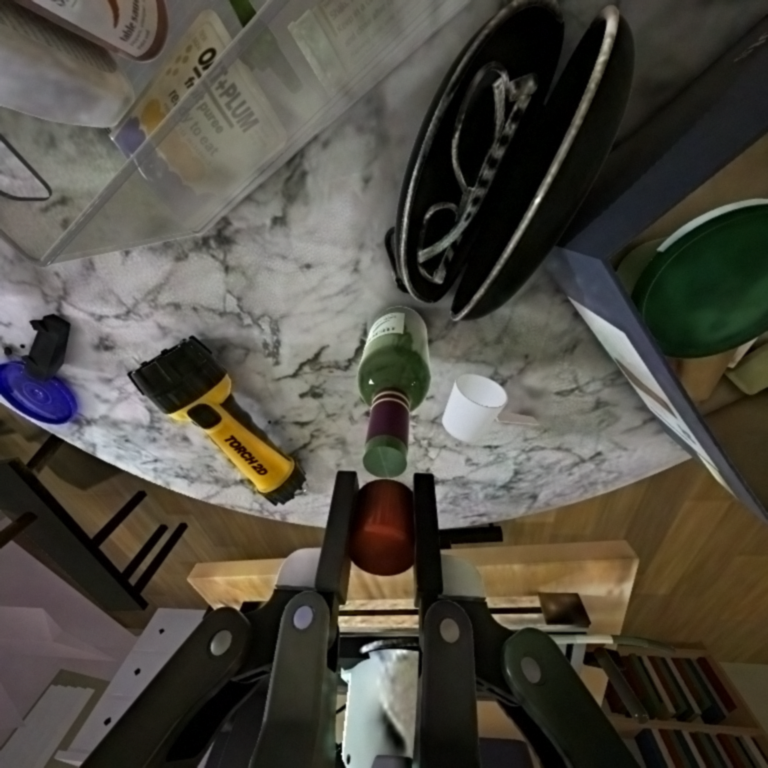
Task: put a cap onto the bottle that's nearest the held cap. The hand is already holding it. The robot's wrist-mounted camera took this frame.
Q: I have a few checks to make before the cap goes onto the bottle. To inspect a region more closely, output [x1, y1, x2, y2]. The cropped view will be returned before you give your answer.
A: [280, 420, 450, 590]
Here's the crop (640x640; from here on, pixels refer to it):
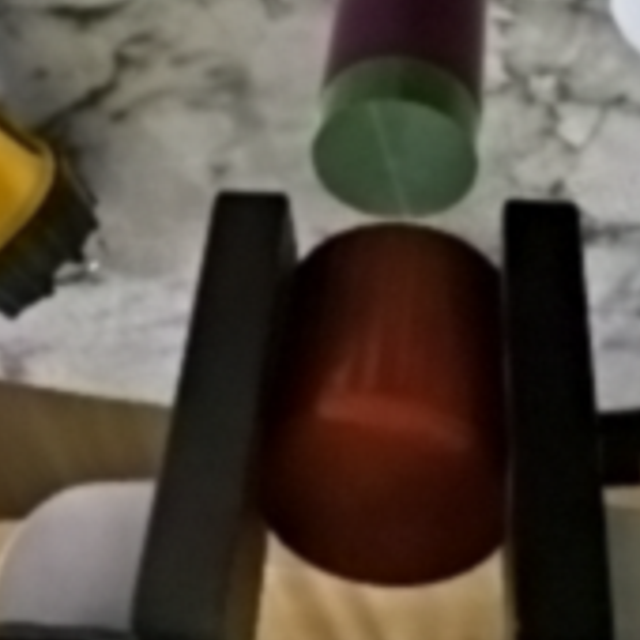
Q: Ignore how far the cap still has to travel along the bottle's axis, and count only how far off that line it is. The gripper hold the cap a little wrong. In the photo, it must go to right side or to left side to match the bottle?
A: Left side
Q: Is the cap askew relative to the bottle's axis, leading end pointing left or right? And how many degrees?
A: 1 degree left
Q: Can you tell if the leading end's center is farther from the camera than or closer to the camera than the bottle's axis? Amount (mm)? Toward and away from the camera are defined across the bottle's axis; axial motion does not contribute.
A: 2 mm closer
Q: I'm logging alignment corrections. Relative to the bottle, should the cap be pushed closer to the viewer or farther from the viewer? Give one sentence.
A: It should be pushed farther from the viewer.
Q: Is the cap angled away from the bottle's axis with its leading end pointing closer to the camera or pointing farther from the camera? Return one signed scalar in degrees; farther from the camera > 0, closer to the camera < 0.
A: 8
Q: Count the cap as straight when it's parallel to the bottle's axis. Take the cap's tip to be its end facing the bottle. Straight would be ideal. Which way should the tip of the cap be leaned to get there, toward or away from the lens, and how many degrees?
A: Toward the lens, 8°
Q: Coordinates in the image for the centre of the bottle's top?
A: (394, 162)
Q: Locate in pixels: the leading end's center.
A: (399, 311)
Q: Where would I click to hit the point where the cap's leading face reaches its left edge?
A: (285, 299)
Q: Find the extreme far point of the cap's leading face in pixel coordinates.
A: (390, 395)
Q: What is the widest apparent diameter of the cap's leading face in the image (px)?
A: 229
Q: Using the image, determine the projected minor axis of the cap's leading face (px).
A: 176
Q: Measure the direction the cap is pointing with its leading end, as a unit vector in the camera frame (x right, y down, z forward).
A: [0.06, -0.38, 0.92]
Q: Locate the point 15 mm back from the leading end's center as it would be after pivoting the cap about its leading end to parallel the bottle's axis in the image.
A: (387, 449)
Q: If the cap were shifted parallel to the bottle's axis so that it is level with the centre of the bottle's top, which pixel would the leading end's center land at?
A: (413, 152)
